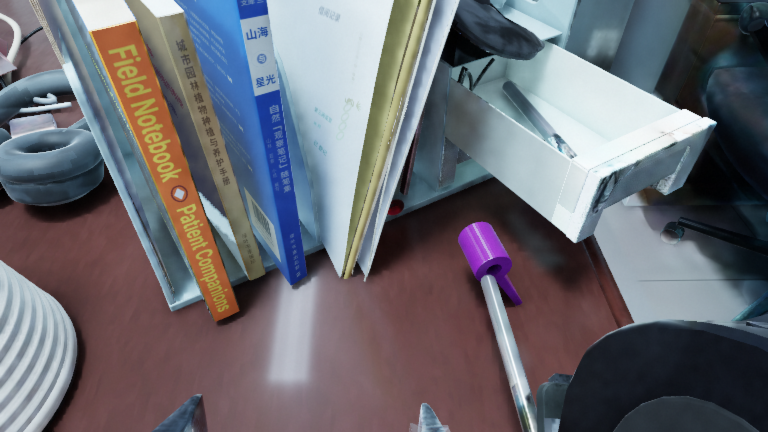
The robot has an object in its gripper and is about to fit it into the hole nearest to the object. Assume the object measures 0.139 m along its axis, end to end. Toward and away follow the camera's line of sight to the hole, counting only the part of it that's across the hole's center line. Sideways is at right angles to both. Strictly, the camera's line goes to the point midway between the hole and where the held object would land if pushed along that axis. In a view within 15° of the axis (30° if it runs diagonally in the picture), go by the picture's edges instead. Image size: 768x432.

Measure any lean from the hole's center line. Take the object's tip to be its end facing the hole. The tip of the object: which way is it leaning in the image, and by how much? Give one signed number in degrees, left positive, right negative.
-7.5°
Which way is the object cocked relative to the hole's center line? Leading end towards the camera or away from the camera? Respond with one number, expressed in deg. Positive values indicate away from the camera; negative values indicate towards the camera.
10.9
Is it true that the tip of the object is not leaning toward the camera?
Yes
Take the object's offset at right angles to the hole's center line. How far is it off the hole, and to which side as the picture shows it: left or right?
6.4 mm to the left
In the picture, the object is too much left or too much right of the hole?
Too much left
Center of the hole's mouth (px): (493, 270)
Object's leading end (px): (487, 278)
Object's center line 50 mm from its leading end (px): (505, 337)
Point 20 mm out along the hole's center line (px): (506, 293)
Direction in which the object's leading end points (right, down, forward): [-0.05, -0.60, 0.80]
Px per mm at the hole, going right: 1.5
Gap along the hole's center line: 4.4 mm
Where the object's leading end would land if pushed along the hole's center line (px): (484, 273)
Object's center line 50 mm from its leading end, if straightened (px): (519, 341)
